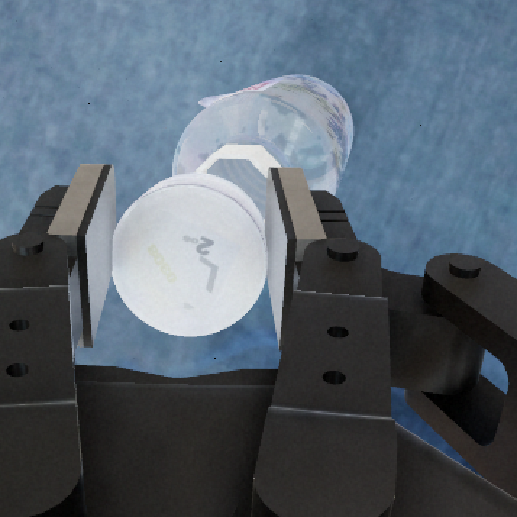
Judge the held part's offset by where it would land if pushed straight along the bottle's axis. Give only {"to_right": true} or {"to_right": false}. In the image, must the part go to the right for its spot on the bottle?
{"to_right": true}

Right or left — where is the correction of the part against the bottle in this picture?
Right

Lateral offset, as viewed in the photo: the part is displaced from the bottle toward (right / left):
Left

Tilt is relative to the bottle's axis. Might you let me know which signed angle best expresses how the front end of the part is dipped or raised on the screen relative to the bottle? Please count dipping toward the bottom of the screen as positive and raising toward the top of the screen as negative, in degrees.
+4°

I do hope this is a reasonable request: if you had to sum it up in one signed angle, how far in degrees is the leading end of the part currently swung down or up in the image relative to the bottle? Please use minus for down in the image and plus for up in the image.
-4°

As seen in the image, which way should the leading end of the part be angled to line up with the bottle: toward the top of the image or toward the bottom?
top

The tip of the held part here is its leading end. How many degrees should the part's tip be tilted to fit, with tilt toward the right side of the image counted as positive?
9°

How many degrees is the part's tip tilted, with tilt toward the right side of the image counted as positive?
-9°

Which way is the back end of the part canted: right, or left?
It's canted right.

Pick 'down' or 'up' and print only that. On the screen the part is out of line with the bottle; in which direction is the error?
down
